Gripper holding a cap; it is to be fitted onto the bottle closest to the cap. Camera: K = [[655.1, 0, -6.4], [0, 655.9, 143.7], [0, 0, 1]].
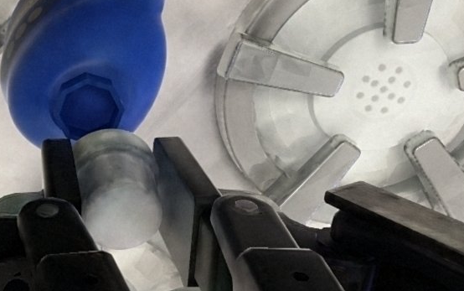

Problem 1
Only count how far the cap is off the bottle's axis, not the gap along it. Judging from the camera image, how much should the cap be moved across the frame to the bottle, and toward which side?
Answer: 2.1 mm toward the left

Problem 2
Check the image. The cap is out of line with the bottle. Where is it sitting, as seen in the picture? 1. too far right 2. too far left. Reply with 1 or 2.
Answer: 1

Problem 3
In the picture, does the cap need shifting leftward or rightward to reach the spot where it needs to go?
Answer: It needs shifting leftward.

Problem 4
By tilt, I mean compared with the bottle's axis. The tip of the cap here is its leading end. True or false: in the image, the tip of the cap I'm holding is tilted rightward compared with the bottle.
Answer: False

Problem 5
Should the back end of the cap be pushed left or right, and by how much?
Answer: Left, 3°

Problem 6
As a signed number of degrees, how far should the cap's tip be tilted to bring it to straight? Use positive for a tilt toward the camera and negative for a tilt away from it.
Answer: -6°

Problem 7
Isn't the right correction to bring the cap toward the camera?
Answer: Yes

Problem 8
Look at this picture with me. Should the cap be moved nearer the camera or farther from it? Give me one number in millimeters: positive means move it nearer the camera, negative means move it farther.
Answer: +11.3 mm
